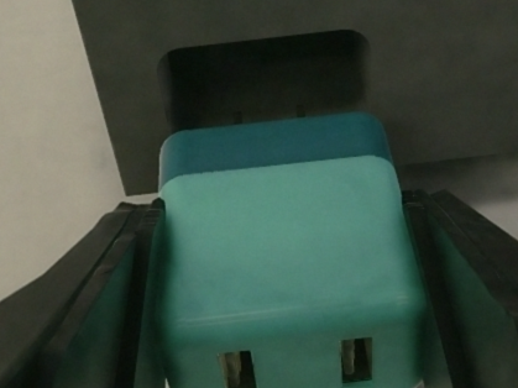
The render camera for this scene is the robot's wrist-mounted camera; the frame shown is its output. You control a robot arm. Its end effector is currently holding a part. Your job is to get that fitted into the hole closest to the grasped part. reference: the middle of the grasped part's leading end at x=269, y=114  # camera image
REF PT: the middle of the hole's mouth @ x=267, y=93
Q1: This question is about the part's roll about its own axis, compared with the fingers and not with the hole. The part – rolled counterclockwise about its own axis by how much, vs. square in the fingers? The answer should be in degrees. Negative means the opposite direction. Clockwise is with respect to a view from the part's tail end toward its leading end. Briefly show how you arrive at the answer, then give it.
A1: Across its leading end, its midline runs from x=234, y=118 to x=303, y=111
Square in the fingers, that would run from x=234, y=117 to x=303, y=111
So it's rolled about 2° counterclockwise
=> 2
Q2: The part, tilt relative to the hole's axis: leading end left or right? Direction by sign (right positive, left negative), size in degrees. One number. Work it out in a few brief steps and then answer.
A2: Leading end at x=269, y=114
50 mm back along its center line: x=290, y=309
If it were straight, that would be at x=293, y=310
The difference has a component of 2.8 px left
At about 6.15 px/mm, that's 2.8 / 6.15 = 0.5 mm
Its tail end leans asin(0.5 / 50) = 1° that way, so its leading end points right
=> 1
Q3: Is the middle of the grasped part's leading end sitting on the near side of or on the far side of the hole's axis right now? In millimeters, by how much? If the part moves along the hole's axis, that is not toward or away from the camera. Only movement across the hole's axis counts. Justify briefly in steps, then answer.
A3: Leading end at x=269, y=114, hole at x=267, y=93
Gap along the axis ≈ 1.6 mm
Pushed straight in, it lands at x=268, y=109
Its miss has a component of 15.9 px to the far side
Scale that way ≈ 3.79 px/mm
Offset = 15.9 / 3.79 = 4.2 mm
=> 4.2 mm to the far side
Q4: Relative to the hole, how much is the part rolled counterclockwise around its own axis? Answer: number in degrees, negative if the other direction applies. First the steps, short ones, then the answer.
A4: Across its leading end, its midline runs from x=234, y=118 to x=303, y=111
Matched to the hole, that would run from x=234, y=118 to x=303, y=111
So it's rolled about 0°
=> 0
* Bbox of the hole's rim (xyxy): [152, 26, 371, 154]
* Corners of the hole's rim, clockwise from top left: x=152, y=51, x=370, y=26, x=371, y=132, x=174, y=154
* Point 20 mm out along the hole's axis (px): x=275, y=160
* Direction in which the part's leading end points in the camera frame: [-0.07, -0.67, 0.74]
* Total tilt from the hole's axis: 1°
